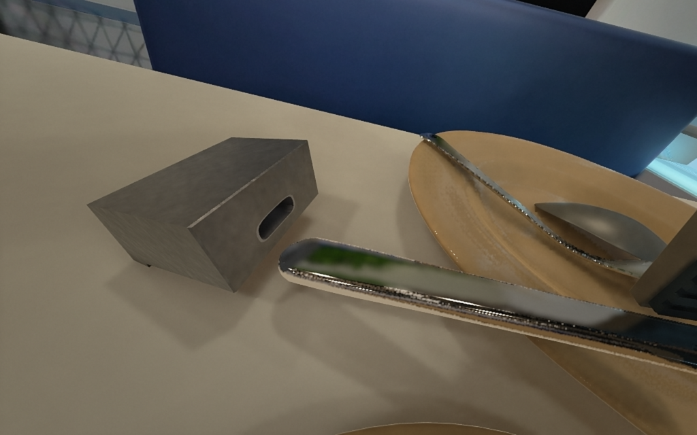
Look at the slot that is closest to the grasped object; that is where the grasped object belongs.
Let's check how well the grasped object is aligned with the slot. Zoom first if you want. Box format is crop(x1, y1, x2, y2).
crop(180, 15, 600, 435)
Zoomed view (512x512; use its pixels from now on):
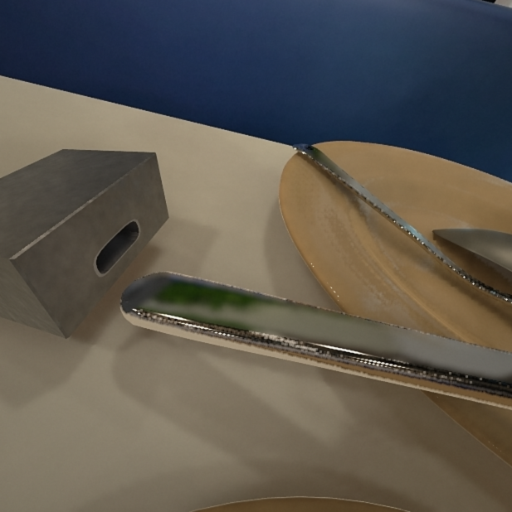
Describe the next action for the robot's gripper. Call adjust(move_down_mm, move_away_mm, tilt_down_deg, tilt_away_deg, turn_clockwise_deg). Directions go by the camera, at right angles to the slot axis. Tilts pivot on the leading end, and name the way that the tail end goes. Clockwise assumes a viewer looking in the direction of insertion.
adjust(-11.8, 1.7, 0, 1, 0)
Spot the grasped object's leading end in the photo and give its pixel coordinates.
(129, 289)
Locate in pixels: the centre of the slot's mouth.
(119, 245)
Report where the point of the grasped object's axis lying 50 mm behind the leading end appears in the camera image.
(326, 336)
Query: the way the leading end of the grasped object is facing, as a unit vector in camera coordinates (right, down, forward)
[-0.93, -0.15, 0.33]
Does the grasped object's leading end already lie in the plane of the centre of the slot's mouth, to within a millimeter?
no
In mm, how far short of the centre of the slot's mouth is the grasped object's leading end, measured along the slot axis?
8.1 mm
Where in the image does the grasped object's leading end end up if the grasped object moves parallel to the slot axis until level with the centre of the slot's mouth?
(105, 284)
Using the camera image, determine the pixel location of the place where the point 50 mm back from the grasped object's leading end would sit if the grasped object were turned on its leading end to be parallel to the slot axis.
(326, 335)
